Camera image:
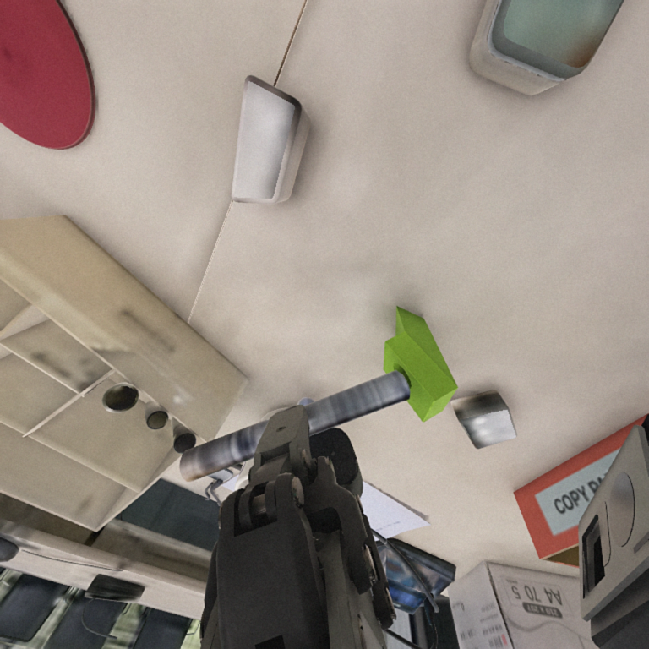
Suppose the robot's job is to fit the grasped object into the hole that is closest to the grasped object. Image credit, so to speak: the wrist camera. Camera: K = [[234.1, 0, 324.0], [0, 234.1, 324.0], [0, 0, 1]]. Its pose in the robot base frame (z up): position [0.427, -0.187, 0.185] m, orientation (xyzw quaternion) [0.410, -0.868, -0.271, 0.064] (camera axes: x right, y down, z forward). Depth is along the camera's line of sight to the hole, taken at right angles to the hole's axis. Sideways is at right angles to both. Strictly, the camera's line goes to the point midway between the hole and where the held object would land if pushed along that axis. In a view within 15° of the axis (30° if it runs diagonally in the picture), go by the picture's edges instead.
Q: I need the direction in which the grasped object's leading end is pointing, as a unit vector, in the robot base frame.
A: [-0.40, -0.86, -0.32]
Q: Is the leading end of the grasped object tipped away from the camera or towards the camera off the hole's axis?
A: Towards
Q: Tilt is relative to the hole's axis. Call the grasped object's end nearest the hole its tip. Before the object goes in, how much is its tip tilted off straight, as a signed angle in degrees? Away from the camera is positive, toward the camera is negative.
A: -4°
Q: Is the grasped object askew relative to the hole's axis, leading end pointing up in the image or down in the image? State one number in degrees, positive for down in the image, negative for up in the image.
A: 8
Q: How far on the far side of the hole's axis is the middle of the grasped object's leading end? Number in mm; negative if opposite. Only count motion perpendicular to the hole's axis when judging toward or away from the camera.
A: -13
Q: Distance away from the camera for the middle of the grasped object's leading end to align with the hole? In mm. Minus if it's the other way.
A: 13
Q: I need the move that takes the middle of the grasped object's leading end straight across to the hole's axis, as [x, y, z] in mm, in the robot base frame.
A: [-3.5, 7.5, -10.7]
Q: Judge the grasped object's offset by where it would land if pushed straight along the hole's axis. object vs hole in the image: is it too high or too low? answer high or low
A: low
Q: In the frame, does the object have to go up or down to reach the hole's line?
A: It has to go up in the frame.
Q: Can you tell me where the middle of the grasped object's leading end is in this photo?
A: [404, 383]
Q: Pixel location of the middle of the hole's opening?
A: [401, 375]
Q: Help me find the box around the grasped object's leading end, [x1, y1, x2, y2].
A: [397, 370, 412, 396]
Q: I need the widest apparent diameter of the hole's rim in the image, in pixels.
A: 30 px
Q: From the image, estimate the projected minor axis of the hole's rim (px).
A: 10 px
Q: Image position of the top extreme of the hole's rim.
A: [393, 363]
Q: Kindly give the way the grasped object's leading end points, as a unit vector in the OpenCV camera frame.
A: [0.94, -0.34, 0.04]
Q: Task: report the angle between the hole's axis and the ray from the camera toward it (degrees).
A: 70 degrees
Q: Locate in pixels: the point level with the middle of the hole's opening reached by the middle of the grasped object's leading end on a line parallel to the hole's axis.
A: [412, 379]
